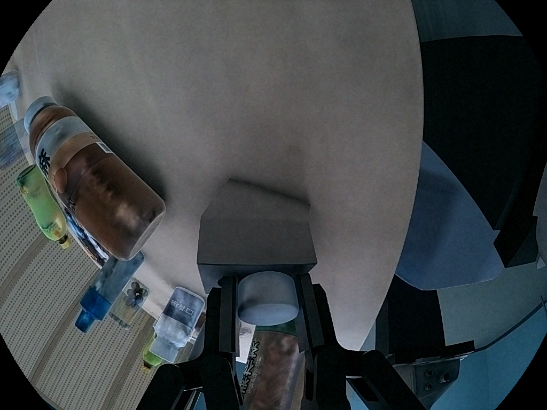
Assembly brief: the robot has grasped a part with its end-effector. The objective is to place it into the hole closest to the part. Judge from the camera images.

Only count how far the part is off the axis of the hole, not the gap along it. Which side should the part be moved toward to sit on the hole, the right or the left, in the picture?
left
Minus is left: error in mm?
9.9 mm
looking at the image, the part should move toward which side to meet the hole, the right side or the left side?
the left side
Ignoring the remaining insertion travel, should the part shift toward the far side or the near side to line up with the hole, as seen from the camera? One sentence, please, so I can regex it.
It should shift toward the far side.
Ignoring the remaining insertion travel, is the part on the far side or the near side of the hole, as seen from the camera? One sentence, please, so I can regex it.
It is on the near side.
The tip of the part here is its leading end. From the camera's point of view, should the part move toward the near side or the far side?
Toward the far side.
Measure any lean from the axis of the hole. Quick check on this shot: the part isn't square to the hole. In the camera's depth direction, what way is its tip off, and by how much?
Away from the camera, 15°
